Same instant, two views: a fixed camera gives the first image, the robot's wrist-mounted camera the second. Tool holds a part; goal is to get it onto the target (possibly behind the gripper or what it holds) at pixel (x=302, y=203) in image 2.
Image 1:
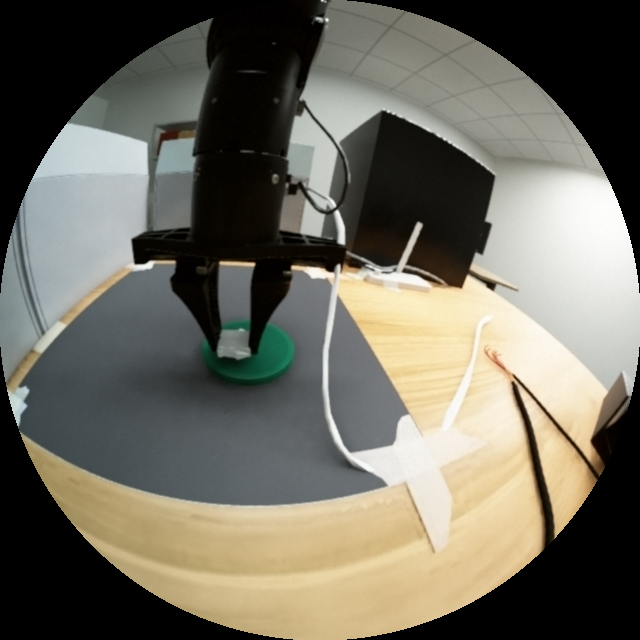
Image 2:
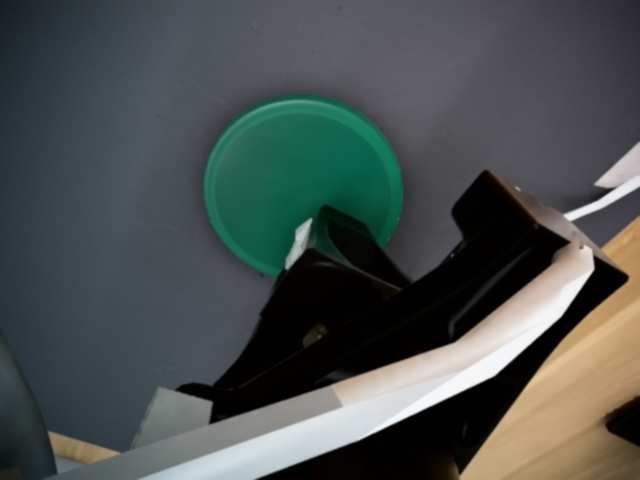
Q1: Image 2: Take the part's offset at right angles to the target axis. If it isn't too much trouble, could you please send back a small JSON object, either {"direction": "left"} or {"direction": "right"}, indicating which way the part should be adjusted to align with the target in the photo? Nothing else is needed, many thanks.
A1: {"direction": "left"}
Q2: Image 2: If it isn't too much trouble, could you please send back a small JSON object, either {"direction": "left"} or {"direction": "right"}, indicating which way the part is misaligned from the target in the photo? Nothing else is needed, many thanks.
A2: {"direction": "right"}
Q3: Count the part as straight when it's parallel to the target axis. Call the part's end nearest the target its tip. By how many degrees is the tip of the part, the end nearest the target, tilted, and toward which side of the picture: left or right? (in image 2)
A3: 3° to the left
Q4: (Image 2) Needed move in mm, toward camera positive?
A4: 15.5 mm
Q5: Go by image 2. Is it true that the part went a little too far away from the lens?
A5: Yes
